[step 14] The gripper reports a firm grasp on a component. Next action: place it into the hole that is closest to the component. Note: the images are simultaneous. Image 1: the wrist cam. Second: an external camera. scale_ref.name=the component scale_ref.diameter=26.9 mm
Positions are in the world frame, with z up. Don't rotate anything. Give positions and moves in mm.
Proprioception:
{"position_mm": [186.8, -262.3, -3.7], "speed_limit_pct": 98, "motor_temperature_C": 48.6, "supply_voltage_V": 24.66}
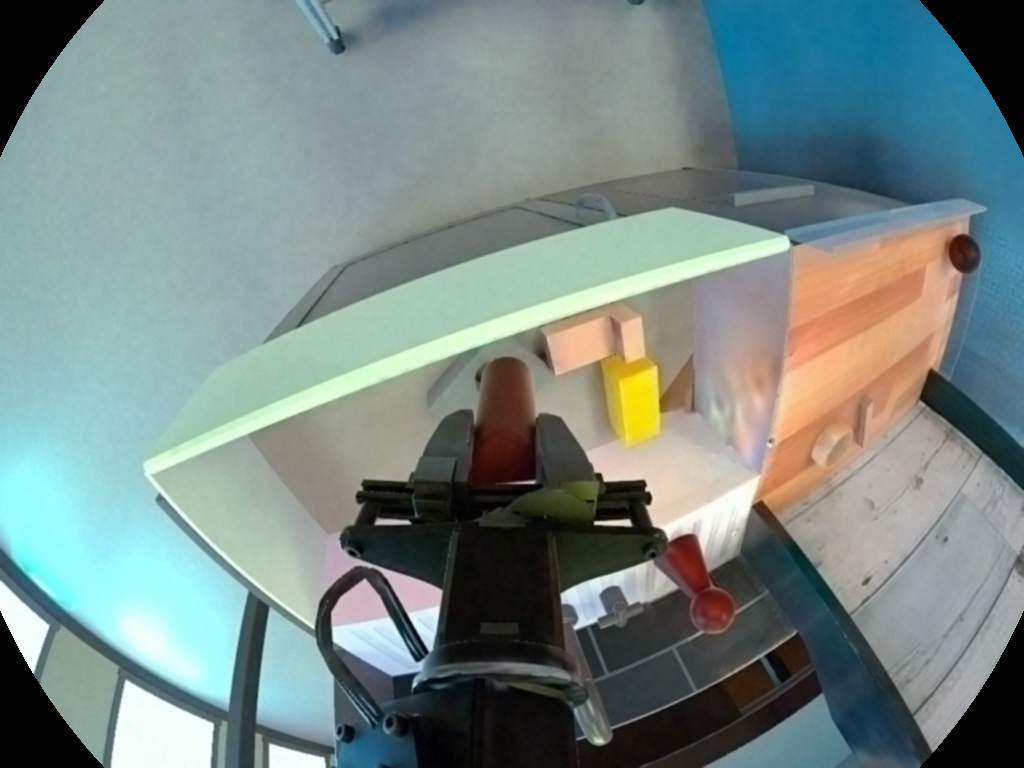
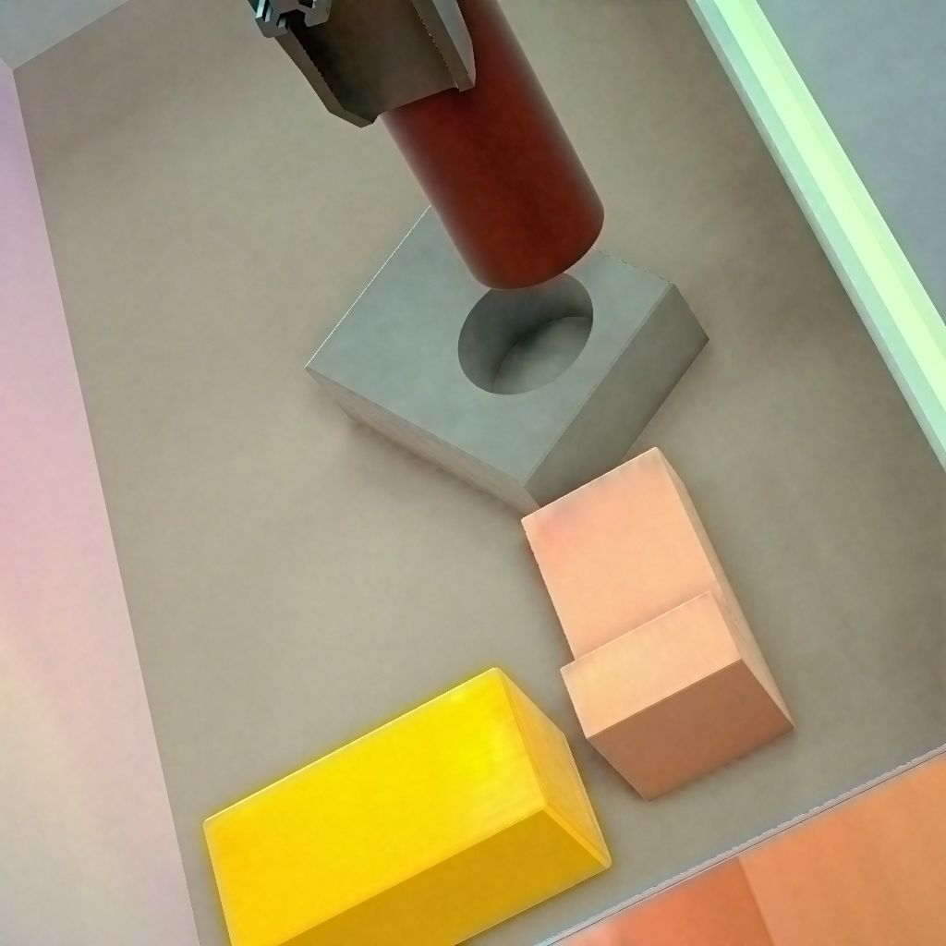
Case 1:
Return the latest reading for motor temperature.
48.6 C

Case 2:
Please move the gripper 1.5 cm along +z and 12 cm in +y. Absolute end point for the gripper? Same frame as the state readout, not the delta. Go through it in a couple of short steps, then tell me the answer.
Now at [186.8, -262.3, -3.7]
Move by [0.0, 120.0, 15.0]
x: 186.8 + 0.0 = 186.8
y: -262.3 + 120.0 = -142.3
z: -3.7 + 15.0 = 11.3
Answer: [186.8, -142.3, 11.3]
